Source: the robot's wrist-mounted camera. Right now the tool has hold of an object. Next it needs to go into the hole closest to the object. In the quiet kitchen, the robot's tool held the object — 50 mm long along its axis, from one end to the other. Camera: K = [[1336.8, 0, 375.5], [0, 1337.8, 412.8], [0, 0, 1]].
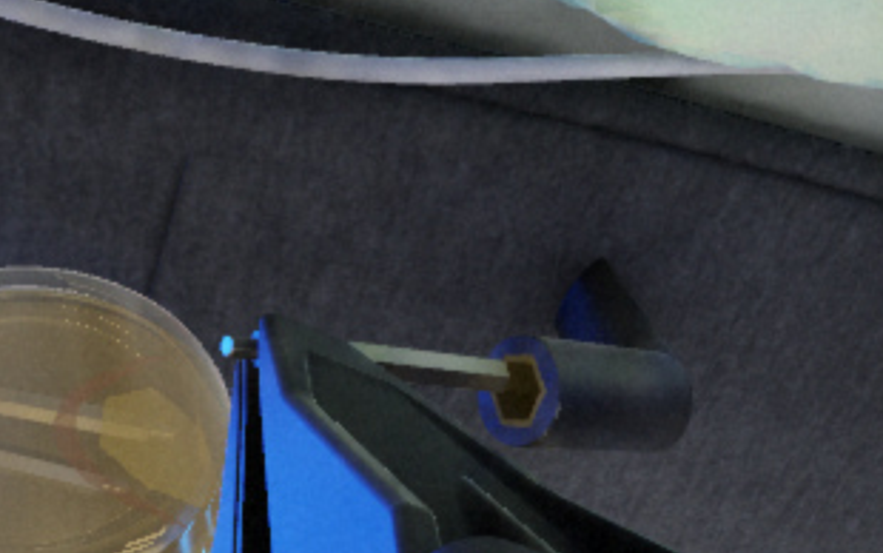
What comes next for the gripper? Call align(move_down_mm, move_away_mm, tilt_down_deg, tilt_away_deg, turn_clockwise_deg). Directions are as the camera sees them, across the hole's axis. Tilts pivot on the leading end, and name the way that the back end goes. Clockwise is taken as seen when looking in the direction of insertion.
align(1.8, -1.5, 1, -1, 0)
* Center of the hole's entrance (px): (517, 390)
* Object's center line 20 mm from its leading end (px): (399, 365)
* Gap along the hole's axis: 3 mm
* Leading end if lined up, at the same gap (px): (503, 389)
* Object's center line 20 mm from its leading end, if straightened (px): (399, 367)
